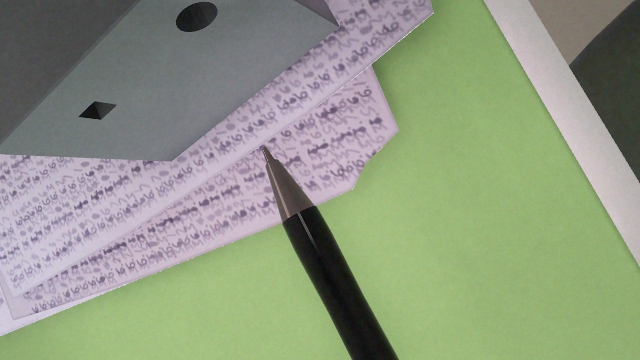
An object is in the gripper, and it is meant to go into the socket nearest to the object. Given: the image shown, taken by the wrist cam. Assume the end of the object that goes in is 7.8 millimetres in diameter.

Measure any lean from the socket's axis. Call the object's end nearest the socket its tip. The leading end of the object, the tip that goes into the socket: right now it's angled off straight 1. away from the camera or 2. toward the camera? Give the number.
2
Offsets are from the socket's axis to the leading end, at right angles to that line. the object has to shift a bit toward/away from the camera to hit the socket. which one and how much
toward, 2.1 mm
